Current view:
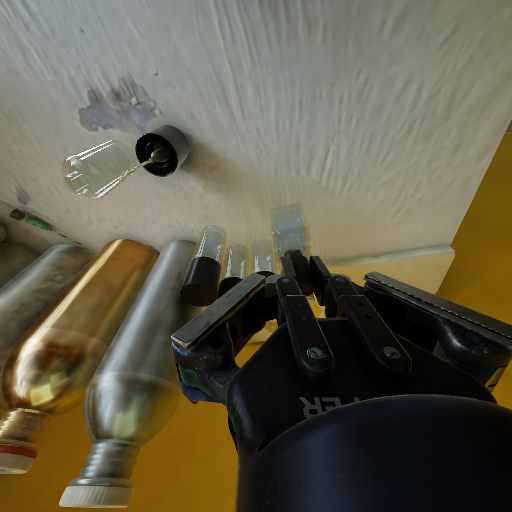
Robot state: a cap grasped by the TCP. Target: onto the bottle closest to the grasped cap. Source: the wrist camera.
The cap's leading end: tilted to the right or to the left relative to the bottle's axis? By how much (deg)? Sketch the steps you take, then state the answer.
Leading end at (296, 263)
20 mm back along its center line: (300, 282)
If it were straight, that would be at (300, 281)
The difference has a component of 0.4 px to the left
At about 1.35 px/mm, that's 0.4 / 1.35 = 0.3 mm
Its back end leans asin(0.3 / 20) = 1° that way, so its leading end points to the right
Final answer: 1° right
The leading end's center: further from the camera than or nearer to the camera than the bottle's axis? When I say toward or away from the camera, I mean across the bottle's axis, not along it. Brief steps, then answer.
Leading end at (296, 263), bottle at (293, 245)
Gap along the axis ≈ 21.8 mm
Pushed straight on, it lands at (293, 247)
Its miss has a component of 1.5 px further from the camera
Scale that way ≈ 0.88 px/mm
Offset = 1.5 / 0.88 = 1.7 mm
Final answer: further
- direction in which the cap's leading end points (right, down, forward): [-0.01, -0.69, 0.72]
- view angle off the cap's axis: 47°
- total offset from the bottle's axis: 1.8 mm
